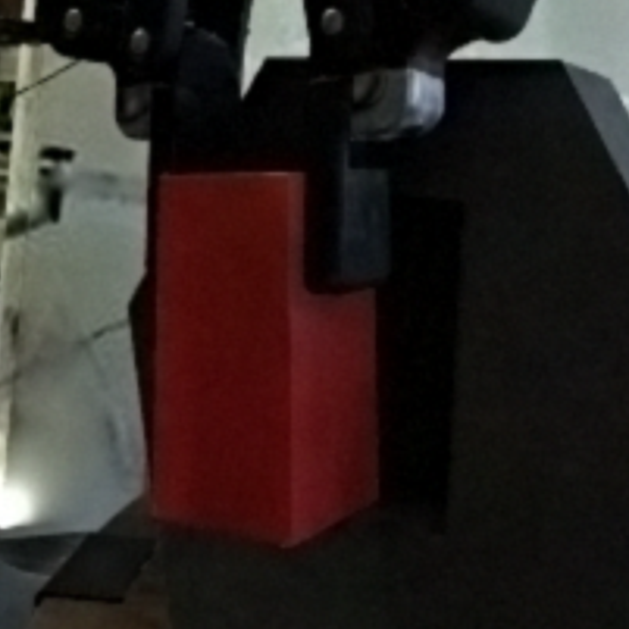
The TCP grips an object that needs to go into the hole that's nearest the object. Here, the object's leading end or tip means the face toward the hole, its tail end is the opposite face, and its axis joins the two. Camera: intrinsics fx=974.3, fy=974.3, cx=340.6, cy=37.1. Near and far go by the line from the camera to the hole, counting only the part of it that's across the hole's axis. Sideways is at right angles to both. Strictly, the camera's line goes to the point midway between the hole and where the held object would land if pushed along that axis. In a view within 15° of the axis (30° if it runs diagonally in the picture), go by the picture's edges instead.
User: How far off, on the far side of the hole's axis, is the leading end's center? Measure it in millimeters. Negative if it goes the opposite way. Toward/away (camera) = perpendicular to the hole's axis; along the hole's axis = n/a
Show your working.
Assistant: Leading end at (311, 326), hole at (381, 351)
Gap along the axis ≈ 9.3 mm
Pushed straight in, it lands at (335, 321)
Its miss has a component of 37.1 px farther from the camera
Scale that way ≈ 4.3 px/mm
Offset = 37.1 / 4.3 = 8.6 mm
=> +8.6

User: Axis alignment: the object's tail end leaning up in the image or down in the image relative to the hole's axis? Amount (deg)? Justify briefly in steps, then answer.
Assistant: Leading end at (311, 326)
20 mm back along its center line: (250, 341)
If it were straight, that would be at (252, 339)
The difference has a component of 1.4 px down in the image
At about 5.81 px/mm, that's 1.4 / 5.81 = 0.2 mm
Its tail end leans asin(0.2 / 20) = 1° that way, so its leading end points up in the image
=> Down, 1°

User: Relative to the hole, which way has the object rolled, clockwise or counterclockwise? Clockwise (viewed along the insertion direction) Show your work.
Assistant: Across its leading end, its midline runs from (310, 173) to (313, 487)
Matched to the hole, that would run from (321, 173) to (302, 484)
So it's rolled about 5° counterclockwise
=> Counterclockwise

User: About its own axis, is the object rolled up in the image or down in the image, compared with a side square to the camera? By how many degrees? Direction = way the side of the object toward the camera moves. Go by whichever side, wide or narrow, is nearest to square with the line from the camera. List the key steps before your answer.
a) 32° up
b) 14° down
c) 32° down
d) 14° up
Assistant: Across its leading end, its midline runs from (310, 173) to (313, 487)
Square to the camera, that would run from (280, 178) to (345, 488)
So it's rolled about 14° down in the image
=> b
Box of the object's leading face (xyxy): [251, 171, 380, 499]
